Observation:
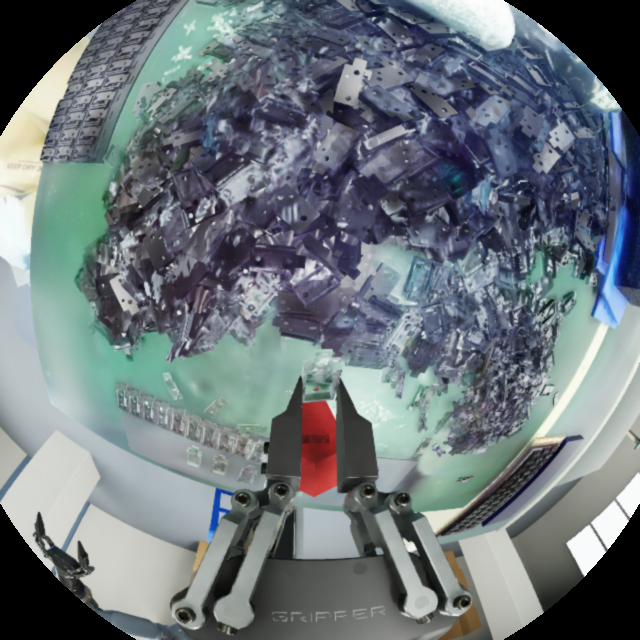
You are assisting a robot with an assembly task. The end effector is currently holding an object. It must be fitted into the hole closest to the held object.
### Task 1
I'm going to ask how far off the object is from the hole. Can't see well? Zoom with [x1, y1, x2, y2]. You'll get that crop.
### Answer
[250, 300, 410, 460]
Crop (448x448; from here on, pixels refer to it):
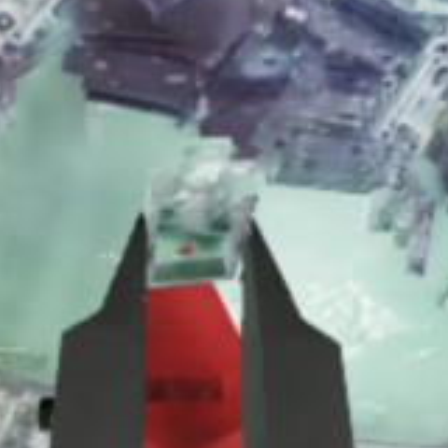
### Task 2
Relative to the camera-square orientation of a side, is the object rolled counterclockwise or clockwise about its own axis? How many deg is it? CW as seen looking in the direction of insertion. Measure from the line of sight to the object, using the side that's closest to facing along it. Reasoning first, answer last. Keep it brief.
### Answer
Across its leading end, its midline runs from (141, 274) to (231, 266)
Square to the camera, that would run from (142, 262) to (231, 278)
So it's rolled about 18° counterclockwise
Answer: counterclockwise, 18°
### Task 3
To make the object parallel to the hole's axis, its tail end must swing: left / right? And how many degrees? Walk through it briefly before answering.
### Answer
Leading end at (186, 270)
30 mm back along its center line: (203, 182)
If it were straight, that would be at (190, 141)
The difference has a component of 13.6 px right
At about 5.64 px/mm, that's 13.6 / 5.64 = 2.4 mm
Its tail end leans asin(2.4 / 30) = 5° that way, so its leading end points left
Answer: left, 5°
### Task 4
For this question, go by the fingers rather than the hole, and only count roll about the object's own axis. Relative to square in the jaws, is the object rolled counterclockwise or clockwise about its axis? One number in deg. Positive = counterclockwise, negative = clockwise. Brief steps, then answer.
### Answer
Across its leading end, its midline runs from (141, 274) to (231, 266)
Square in the fingers, that would run from (141, 268) to (232, 273)
So it's rolled about 10° counterclockwise
Answer: 10
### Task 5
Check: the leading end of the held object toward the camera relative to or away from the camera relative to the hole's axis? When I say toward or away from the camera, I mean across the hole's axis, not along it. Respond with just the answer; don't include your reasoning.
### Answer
away
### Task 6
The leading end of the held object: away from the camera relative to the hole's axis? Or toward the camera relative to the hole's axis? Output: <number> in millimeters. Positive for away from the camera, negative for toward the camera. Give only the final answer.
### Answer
3.1
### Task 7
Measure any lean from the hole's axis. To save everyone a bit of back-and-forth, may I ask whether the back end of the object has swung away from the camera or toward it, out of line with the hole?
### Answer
Toward
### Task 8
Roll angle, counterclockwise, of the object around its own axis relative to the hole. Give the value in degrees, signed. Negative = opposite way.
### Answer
9
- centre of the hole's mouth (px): (179, 389)
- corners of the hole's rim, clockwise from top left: (135, 376), (222, 376), (225, 401), (134, 401)
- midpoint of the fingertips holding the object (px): (192, 218)
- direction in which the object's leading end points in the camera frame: [-0.11, 0.74, 0.67]
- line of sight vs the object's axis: 31°
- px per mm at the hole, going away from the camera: 3.1
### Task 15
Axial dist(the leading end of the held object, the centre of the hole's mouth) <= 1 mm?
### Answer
no
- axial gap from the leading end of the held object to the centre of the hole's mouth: 32.6 mm
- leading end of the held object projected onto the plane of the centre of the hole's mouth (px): (183, 379)
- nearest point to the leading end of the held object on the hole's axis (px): (181, 280)
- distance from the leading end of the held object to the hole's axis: 3.2 mm
